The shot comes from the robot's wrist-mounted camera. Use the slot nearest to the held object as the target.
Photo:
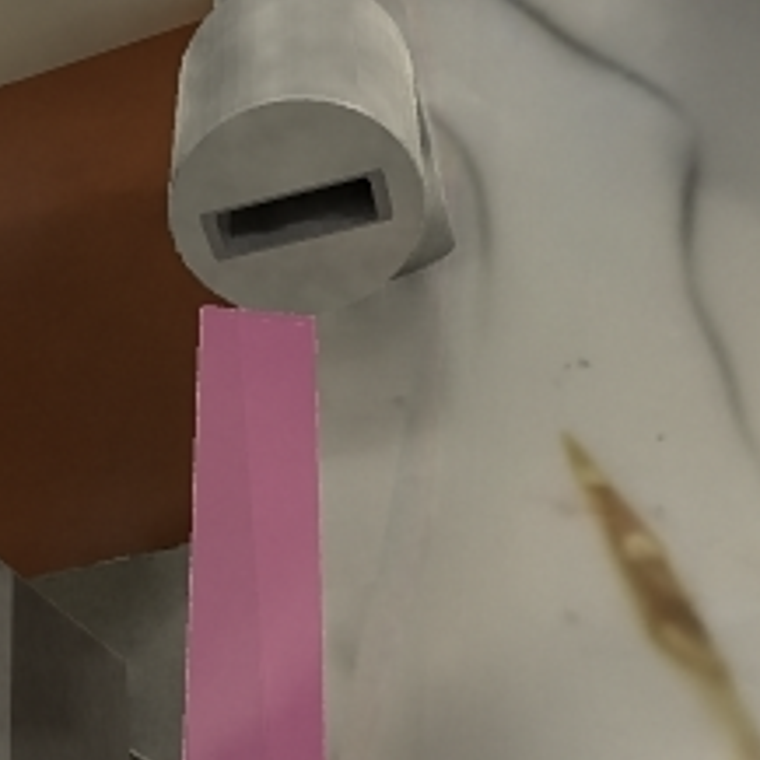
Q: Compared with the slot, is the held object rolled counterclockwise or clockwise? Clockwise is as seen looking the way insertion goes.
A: Clockwise

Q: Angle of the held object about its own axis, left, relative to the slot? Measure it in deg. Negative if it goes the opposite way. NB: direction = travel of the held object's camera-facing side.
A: -25.9

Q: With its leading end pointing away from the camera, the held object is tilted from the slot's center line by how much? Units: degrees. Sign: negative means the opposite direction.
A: -5.4

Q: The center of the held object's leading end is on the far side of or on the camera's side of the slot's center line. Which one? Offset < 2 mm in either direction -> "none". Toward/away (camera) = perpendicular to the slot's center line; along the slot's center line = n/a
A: Far side
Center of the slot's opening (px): (296, 216)
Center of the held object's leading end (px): (257, 313)
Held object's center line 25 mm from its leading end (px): (257, 431)
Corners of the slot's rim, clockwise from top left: (213, 215), (368, 175), (379, 218), (227, 255)
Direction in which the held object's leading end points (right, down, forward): [0.03, -0.86, 0.50]
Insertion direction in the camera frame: [0.04, -0.81, 0.58]
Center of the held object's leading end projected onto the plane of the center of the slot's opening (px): (258, 293)
